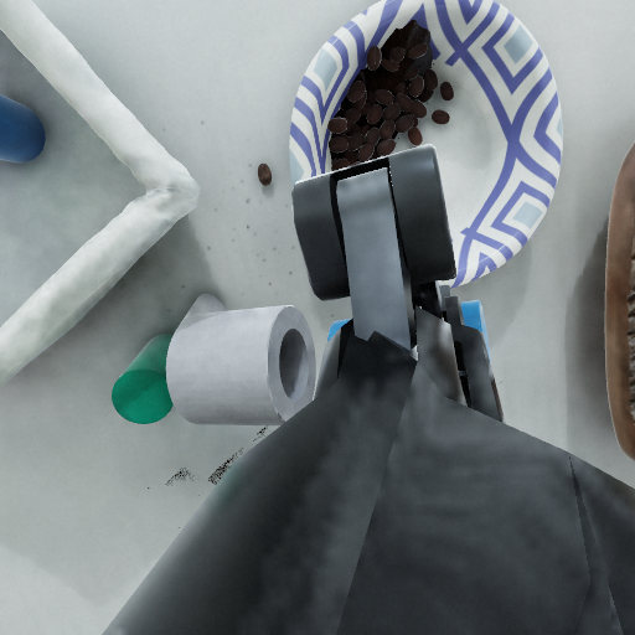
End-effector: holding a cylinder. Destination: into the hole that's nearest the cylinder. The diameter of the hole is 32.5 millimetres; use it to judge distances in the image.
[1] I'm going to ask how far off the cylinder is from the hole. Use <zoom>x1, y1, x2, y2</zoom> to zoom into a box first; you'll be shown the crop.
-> <zoom>220, 160, 590, 530</zoom>
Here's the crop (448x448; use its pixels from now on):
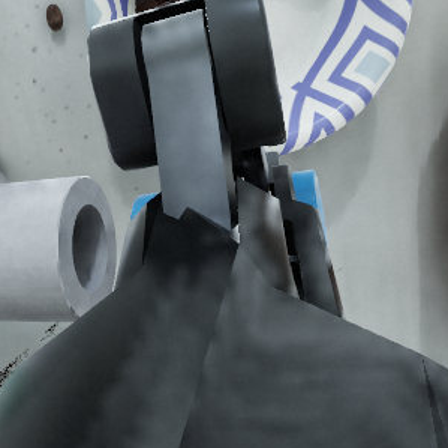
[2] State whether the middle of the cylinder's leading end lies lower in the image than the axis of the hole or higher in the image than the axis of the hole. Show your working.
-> Leading end at (146, 233), hole at (91, 247)
Gap along the axis ≈ 20.6 mm
Pushed straight in, it lands at (94, 236)
Its miss has a component of 11.1 px up in the image
Scale that way ≈ 2.67 px/mm
Offset = 11.1 / 2.67 = 4.2 mm
Answer: Higher
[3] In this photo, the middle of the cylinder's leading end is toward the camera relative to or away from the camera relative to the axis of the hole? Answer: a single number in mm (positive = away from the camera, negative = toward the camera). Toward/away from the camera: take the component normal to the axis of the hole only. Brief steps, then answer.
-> Leading end at (146, 233), hole at (91, 247)
Gap along the axis ≈ 20.6 mm
Pushed straight in, it lands at (94, 236)
Its miss has a component of 4.1 px away from the camera
Scale that way ≈ 1.06 px/mm
Offset = 4.1 / 1.06 = 3.9 mm
Answer: +3.9
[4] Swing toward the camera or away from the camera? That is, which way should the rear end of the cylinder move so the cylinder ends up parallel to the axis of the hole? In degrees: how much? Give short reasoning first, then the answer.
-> If it were straight, the cylinder would be seen about 73° from end-on
It's seen about 68° from end-on
Its rear end leans 73 - 68 = 5° toward the camera, so its leading end points away from the camera
Answer: 5 deg away
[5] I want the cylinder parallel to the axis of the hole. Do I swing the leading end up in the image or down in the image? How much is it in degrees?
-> 3 deg up
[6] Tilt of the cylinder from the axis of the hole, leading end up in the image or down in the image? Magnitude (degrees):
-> 3 deg down
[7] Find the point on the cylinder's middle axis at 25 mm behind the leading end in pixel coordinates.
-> (212, 226)
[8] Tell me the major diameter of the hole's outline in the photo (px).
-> 88
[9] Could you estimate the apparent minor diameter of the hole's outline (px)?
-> 35
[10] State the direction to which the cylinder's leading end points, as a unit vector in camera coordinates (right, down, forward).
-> [-0.90, 0.14, 0.42]
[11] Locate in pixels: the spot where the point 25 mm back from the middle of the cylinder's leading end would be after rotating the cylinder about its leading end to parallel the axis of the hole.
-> (214, 230)
